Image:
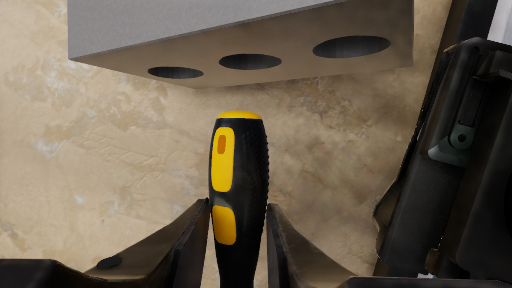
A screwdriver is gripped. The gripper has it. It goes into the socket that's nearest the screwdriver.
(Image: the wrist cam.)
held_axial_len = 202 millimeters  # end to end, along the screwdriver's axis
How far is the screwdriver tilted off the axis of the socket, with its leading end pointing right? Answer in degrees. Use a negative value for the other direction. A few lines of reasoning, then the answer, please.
Leading end at (239, 110)
50 mm back along its center line: (237, 215)
If it were straight, that would be at (240, 215)
The difference has a component of 2.4 px left
At about 2.1 px/mm, that's 2.4 / 2.1 = 1.1 mm
Its tail end leans asin(1.1 / 50) = 1° that way, so its leading end points right
Answer: 1

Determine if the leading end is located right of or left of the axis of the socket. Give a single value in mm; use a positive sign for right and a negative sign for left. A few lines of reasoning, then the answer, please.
Leading end at (239, 110), socket at (250, 62)
Gap along the axis ≈ 24.8 mm
Pushed straight in, it lands at (239, 58)
Its miss has a component of 11.0 px left
Scale that way ≈ 2.06 px/mm
Offset = 11.0 / 2.06 = 5.3 mm
Answer: -5.3

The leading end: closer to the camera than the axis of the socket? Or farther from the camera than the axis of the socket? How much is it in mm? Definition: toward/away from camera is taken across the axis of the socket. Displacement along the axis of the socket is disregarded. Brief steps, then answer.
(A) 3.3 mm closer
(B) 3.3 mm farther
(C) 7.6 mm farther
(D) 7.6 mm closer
Leading end at (239, 110), socket at (250, 62)
Gap along the axis ≈ 24.8 mm
Pushed straight in, it lands at (239, 58)
Its miss has a component of 4.2 px closer to the camera
Scale that way ≈ 0.55 px/mm
Offset = 4.2 / 0.55 = 7.6 mm
Answer: D

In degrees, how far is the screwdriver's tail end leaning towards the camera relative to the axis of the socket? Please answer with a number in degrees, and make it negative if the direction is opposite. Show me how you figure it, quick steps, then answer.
Leading end at (239, 110)
50 mm back along its center line: (237, 215)
If it were straight, that would be at (240, 215)
The difference has a component of 0.5 px farther from the camera
At about 0.52 px/mm, that's 0.5 / 0.52 = 1.0 mm
Its tail end leans asin(1.0 / 50) = 1° that way, so its leading end points closer to the camera
Answer: -1
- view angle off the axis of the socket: 75°
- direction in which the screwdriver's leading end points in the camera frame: [0.02, -1.00, -0.03]
